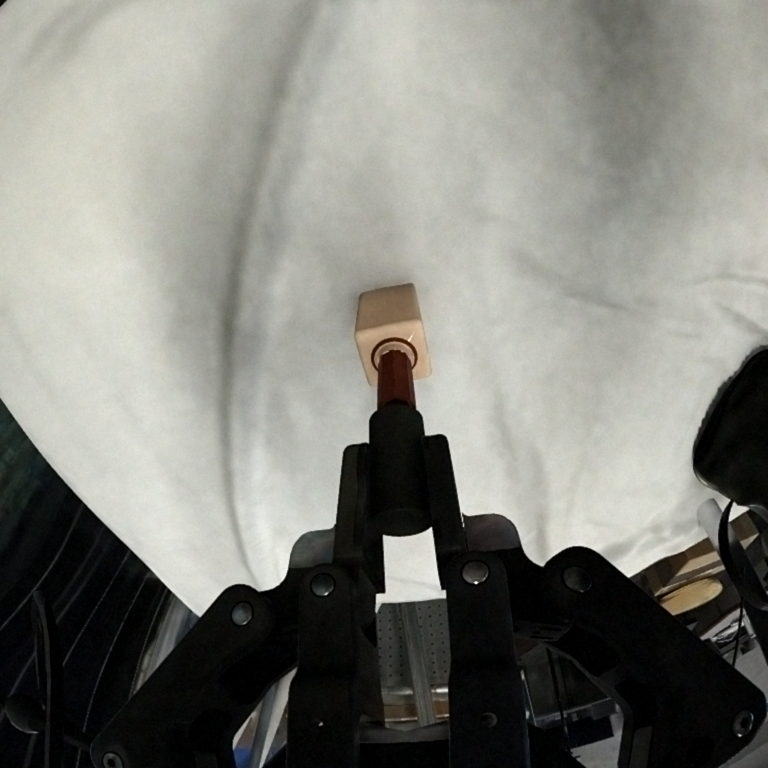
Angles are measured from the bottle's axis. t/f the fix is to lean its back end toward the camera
true
